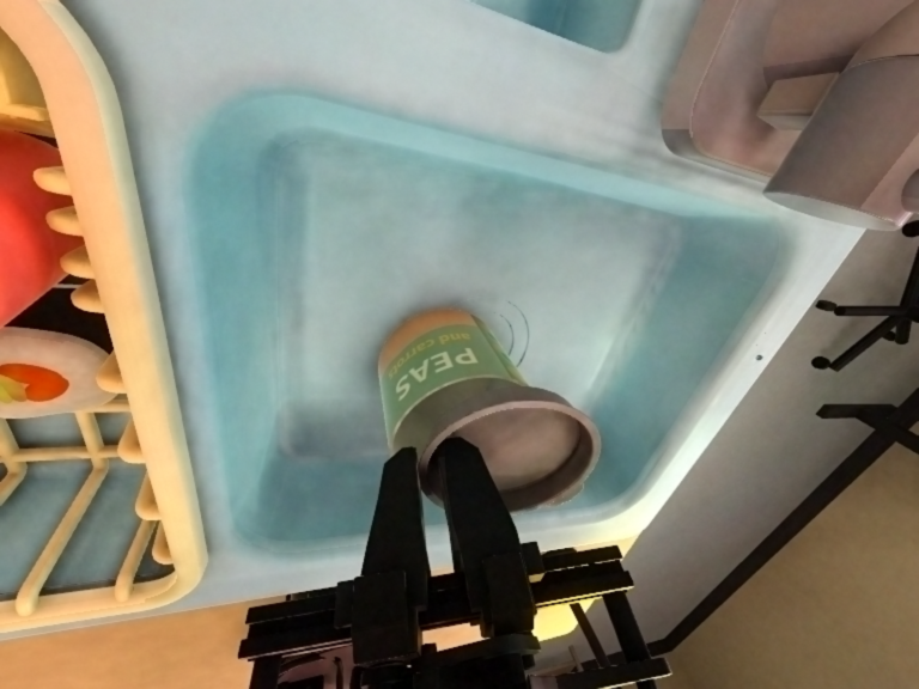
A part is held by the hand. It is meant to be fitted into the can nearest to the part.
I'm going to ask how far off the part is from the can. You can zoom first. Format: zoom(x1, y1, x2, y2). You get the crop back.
zoom(340, 160, 730, 550)
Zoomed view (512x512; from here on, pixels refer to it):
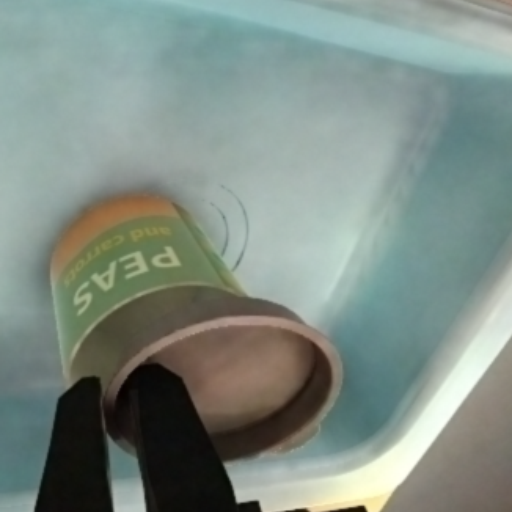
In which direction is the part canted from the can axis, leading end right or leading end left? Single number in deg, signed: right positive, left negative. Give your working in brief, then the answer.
Leading end at (215, 373)
10 mm back along its center line: (223, 402)
If it were straight, that would be at (228, 400)
The difference has a component of 5.4 px left
At about 3.65 px/mm, that's 5.4 / 3.65 = 1.5 mm
Its rear end leans asin(1.5 / 10) = 9° that way, so its leading end points right
So: 9
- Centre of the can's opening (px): (170, 366)
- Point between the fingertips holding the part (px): (117, 400)
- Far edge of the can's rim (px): (196, 421)
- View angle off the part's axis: 53°
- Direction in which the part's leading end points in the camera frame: [-0.13, -0.58, 0.80]
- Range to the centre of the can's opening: 14.8 cm
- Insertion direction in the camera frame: [-0.26, -0.51, 0.82]
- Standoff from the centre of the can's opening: 7.8 mm
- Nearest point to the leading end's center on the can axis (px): (178, 386)
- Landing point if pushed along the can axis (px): (205, 354)
